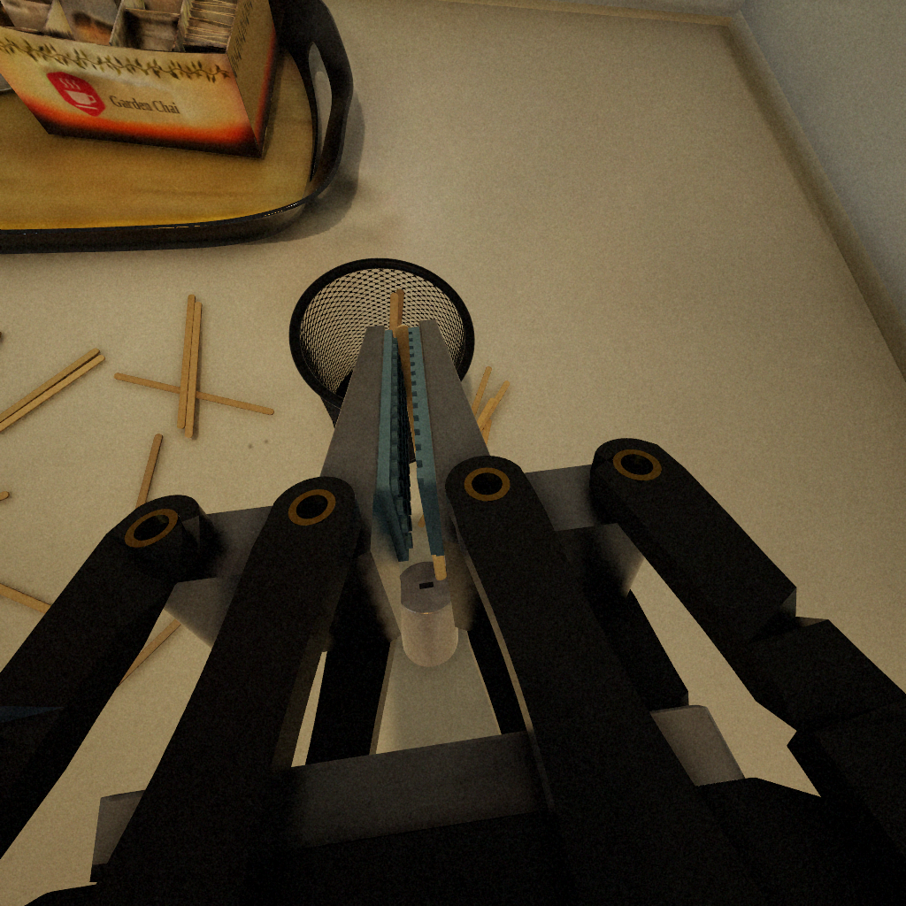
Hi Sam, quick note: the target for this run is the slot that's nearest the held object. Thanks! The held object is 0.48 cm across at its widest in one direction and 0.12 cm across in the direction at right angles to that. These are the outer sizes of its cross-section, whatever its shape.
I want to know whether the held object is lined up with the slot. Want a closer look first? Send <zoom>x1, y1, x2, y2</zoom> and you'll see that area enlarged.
<zoom>400, 530, 500, 630</zoom>
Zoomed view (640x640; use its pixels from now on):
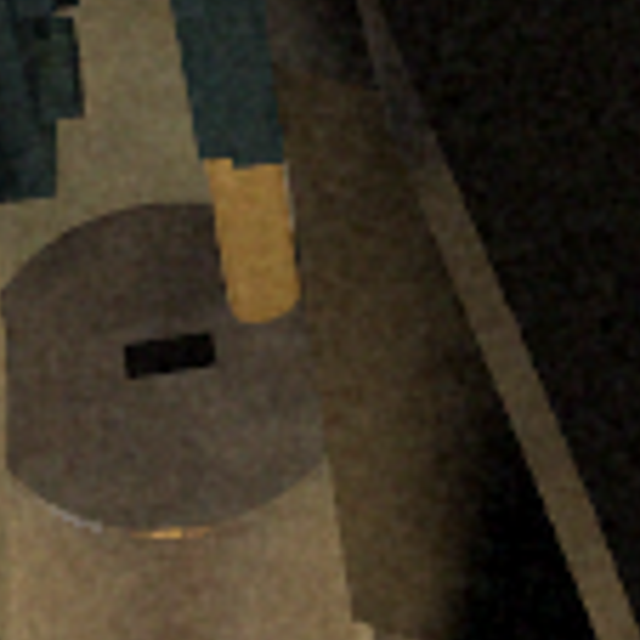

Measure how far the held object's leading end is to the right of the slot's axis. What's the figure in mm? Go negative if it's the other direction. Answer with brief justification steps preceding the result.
Leading end at [266, 314], slot at [169, 355]
Gap along the axis ≈ 12.5 mm
Pushed straight in, it lands at [271, 429]
Its miss has a component of 97.2 px right
Scale that way ≈ 13.88 px/mm
Offset = 97.2 / 13.88 = 7.0 mm
Answer: +7.0

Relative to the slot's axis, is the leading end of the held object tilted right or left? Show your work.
Leading end at [266, 314]
10 mm back along its center line: [252, 218]
If it were straight, that would be at [262, 215]
The difference has a component of 11.1 px left
At about 15.15 px/mm, that's 11.1 / 15.15 = 0.7 mm
Its tail end leans asin(0.7 / 10) = 4° that way, so its leading end points right
Answer: right

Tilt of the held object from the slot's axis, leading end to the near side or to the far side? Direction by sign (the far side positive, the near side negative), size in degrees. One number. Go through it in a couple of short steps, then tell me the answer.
If it were straight, the held object would be seen about 39° from end-on
It's seen about 38° from end-on
Its tail end leans 39 - 38 = 1° to the near side, so its leading end points to the far side
Answer: +1

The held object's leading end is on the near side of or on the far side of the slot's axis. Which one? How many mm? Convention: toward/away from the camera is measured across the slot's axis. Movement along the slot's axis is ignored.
7.0 mm to the near side
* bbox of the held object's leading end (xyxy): [232, 297, 301, 330]
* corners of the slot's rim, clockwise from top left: [122, 345], [212, 330], [218, 365], [126, 380]
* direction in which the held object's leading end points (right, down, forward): [0.08, 0.82, 0.56]
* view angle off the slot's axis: 38°
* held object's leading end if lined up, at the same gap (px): [161, 240]
